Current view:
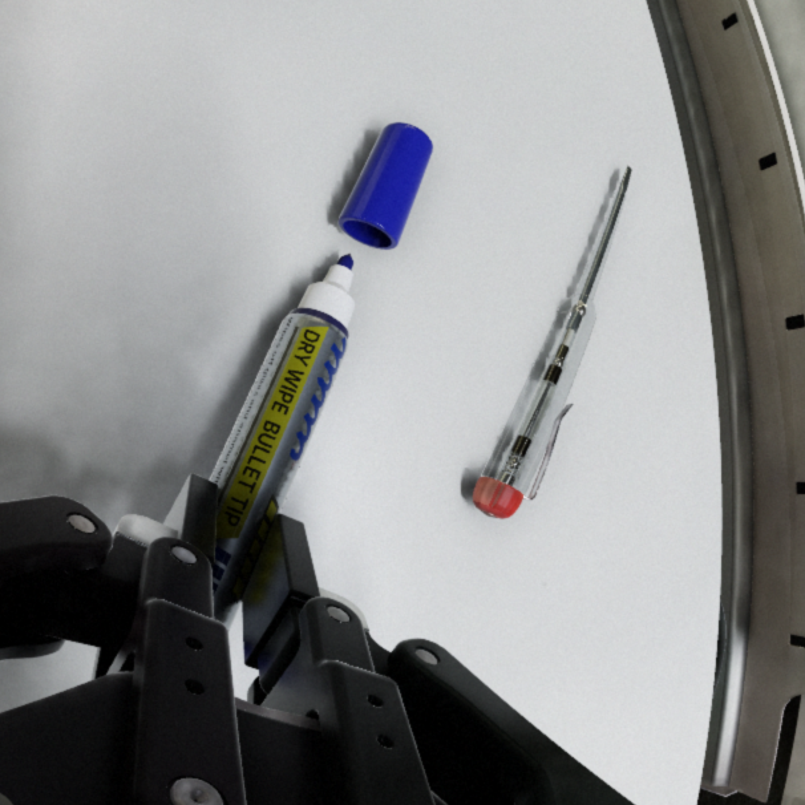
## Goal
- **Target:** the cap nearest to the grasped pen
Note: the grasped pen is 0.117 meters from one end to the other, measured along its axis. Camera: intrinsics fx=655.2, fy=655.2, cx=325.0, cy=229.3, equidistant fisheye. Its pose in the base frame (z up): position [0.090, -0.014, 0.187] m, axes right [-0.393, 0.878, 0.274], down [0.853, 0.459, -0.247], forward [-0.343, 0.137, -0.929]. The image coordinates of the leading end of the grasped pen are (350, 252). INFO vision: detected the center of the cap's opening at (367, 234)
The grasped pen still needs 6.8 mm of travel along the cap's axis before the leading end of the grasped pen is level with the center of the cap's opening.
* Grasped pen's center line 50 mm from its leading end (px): (285, 404)
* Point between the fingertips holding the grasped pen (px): (228, 533)
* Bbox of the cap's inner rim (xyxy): [343, 220, 391, 247]
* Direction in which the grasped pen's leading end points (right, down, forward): [0.36, -0.77, 0.53]
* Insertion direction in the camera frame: [0.39, -0.85, 0.34]
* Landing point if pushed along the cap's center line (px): (358, 233)

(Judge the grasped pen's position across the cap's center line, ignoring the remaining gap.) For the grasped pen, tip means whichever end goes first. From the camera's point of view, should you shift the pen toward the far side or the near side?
The near side

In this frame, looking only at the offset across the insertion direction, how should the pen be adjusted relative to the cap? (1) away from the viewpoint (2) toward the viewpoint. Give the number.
2

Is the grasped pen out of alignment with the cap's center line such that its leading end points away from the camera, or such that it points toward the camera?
Away

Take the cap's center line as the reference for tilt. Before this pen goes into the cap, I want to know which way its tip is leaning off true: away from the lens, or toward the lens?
Away from the lens

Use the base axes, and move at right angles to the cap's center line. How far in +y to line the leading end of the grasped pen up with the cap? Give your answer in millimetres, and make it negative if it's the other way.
2.0

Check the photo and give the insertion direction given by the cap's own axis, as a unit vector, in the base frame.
[-1.00, 0.00, 0.00]

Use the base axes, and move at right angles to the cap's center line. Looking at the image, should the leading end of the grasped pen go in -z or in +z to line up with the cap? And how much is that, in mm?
+z, 2.4 mm

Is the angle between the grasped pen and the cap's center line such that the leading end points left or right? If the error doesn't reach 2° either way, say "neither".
neither
